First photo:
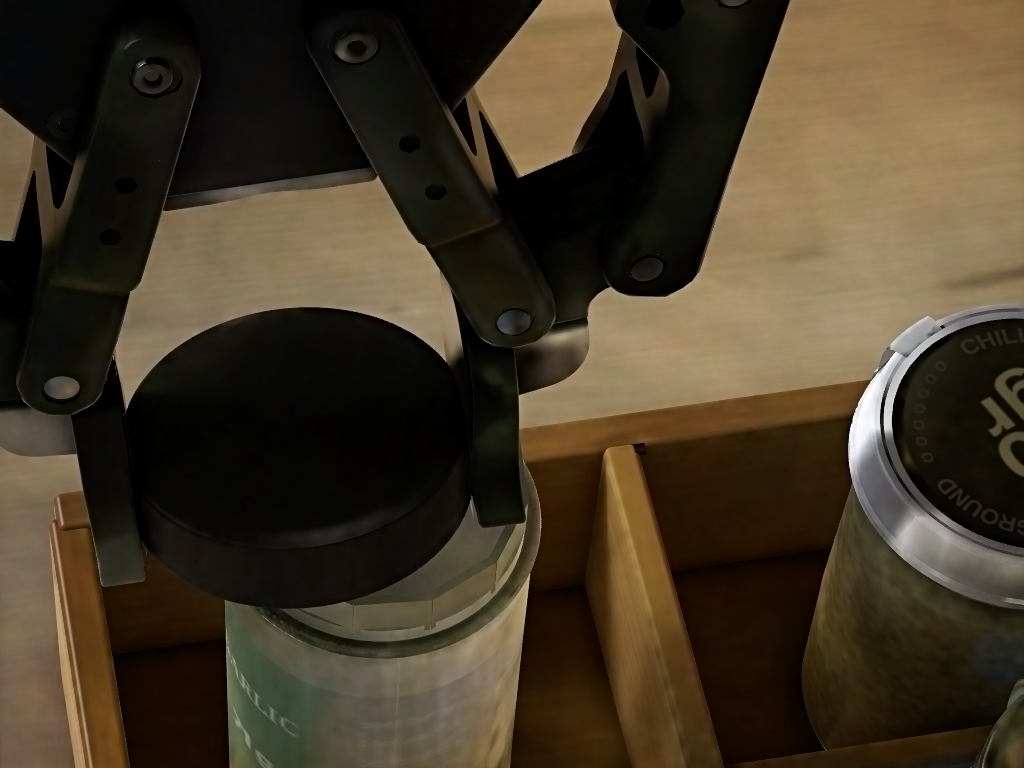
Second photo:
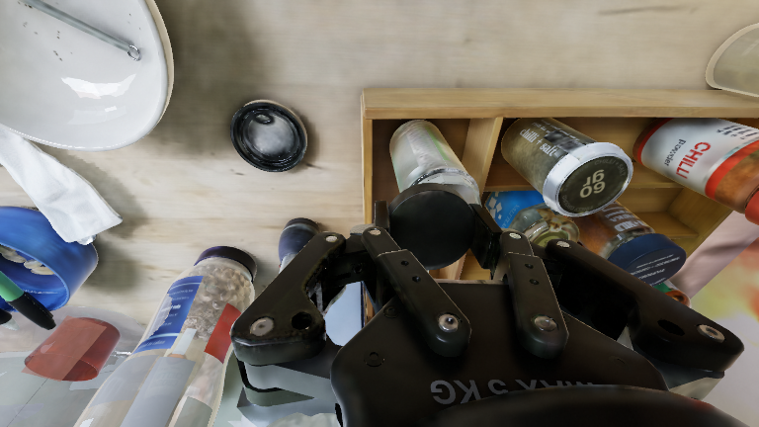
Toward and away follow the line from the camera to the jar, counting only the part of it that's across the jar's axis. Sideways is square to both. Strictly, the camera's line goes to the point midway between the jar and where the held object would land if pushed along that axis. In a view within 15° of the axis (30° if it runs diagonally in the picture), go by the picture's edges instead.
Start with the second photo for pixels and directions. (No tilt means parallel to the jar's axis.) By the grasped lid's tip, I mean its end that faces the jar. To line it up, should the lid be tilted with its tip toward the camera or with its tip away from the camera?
Tilt it 12° with its tip toward the camera.
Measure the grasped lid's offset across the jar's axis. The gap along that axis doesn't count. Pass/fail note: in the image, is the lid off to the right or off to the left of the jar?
Off to the left
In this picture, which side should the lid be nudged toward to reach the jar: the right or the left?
It should be nudged toward the right.
